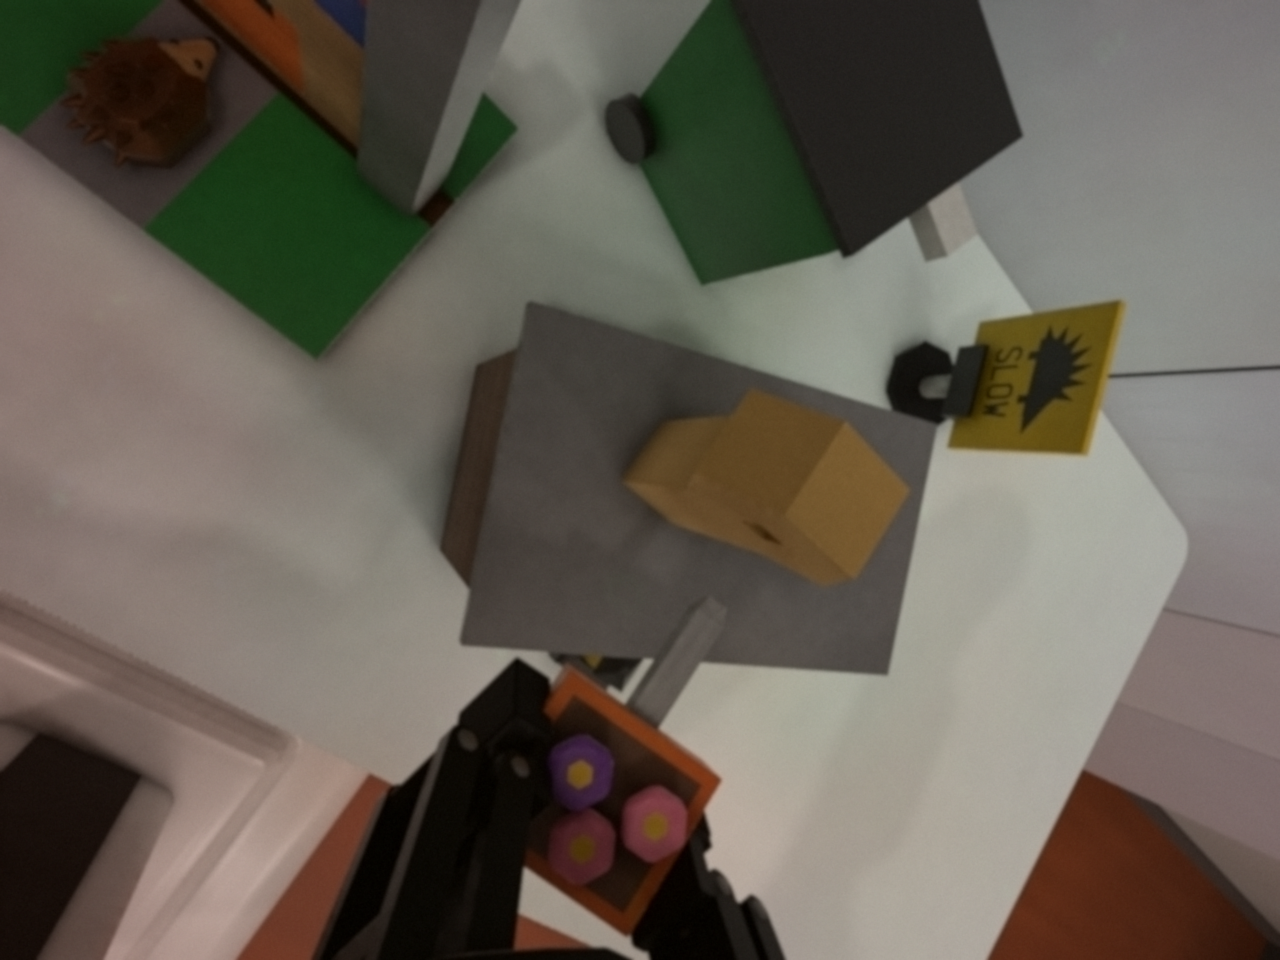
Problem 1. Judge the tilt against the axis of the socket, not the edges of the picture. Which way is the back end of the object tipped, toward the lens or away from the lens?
Toward the lens
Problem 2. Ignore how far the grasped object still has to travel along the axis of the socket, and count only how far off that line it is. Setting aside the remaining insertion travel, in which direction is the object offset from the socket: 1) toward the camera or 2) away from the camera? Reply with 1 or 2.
1
